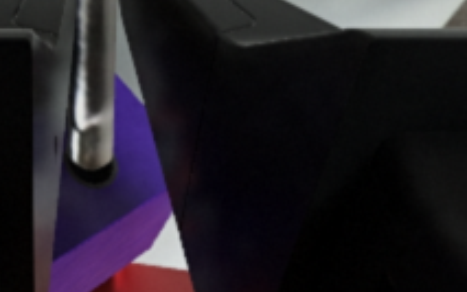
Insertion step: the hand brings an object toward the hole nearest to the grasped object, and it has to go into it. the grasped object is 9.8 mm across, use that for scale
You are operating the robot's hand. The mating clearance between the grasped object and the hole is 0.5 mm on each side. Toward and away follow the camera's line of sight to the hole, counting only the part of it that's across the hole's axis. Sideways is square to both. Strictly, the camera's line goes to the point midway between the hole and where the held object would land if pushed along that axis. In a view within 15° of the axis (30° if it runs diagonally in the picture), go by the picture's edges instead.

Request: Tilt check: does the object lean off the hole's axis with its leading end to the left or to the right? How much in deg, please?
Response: 19° right
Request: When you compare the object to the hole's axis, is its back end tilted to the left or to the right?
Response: Left
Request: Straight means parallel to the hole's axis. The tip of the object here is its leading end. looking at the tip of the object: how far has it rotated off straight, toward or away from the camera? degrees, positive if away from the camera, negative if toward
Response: -19°
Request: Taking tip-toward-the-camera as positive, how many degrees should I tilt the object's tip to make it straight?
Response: -19 degrees
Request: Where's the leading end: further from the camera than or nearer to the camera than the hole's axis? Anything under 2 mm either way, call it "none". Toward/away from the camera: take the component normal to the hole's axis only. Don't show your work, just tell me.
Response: Nearer
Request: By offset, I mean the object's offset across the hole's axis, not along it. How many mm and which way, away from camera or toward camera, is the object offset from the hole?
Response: 5 mm toward the camera.
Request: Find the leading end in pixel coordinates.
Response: (89, 161)
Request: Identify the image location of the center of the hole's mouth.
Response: (90, 161)
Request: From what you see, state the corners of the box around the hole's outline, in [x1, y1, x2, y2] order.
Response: [68, 140, 113, 183]
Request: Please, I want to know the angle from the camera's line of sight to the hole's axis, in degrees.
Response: 36
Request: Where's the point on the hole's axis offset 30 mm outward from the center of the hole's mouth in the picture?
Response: (125, 78)
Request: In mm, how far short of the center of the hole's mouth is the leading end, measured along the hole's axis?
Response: 7 mm
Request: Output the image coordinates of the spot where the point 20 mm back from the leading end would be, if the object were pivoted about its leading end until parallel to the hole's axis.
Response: (113, 104)
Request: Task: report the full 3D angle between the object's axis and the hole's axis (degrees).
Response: 26
